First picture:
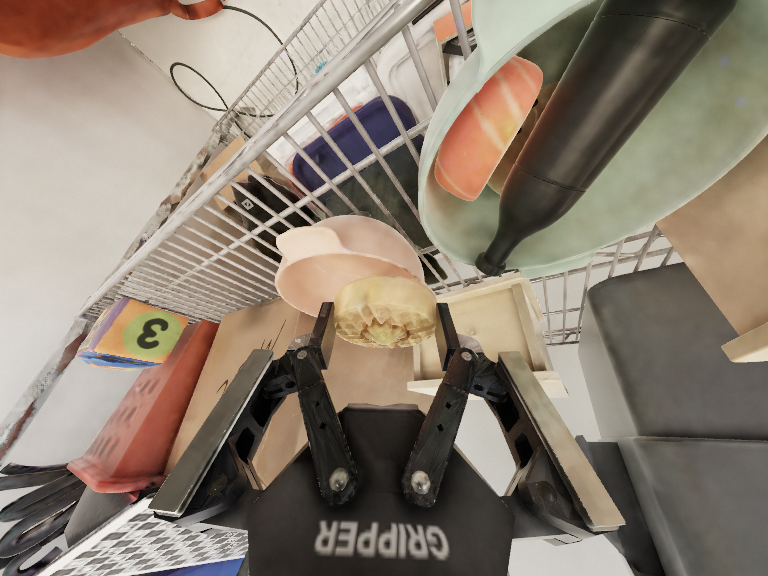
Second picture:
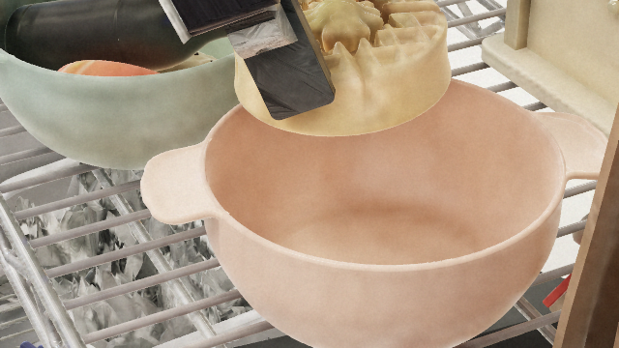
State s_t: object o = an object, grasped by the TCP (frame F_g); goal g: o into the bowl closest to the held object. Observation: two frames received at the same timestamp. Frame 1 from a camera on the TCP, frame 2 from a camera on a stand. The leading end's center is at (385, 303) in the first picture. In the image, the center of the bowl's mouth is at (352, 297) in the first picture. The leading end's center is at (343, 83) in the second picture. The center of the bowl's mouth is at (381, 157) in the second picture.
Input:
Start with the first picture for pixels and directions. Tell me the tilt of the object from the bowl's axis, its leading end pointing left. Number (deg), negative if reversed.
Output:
0

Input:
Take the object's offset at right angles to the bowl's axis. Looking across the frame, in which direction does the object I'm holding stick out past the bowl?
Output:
To the right.

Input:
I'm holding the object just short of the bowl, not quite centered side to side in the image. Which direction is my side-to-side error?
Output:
Rightward.

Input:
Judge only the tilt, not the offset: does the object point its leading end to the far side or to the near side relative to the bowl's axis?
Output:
far side

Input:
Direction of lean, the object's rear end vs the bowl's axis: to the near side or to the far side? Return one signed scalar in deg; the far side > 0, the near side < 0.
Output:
-4

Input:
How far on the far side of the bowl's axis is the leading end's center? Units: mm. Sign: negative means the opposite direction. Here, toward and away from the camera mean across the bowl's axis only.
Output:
-17.5

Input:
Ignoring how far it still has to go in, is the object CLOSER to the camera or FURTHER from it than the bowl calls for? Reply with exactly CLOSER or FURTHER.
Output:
CLOSER

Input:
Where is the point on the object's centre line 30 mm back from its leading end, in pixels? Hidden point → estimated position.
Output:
(384, 342)

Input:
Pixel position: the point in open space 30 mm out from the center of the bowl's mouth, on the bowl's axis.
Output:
(348, 333)

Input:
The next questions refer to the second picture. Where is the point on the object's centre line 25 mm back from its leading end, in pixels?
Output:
(338, 16)

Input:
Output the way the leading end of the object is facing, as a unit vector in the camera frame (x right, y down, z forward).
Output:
[0.08, 0.84, 0.54]

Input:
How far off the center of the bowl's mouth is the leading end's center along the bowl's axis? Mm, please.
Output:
11.5 mm

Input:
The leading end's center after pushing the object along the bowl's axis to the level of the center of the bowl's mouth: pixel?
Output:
(342, 112)

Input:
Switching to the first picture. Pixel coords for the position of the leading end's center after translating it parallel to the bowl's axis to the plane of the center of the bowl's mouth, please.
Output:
(385, 289)

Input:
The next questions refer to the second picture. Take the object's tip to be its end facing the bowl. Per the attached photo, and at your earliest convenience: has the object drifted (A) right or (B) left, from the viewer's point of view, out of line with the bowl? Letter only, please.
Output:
B

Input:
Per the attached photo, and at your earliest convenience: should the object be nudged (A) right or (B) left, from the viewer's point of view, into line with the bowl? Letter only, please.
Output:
A
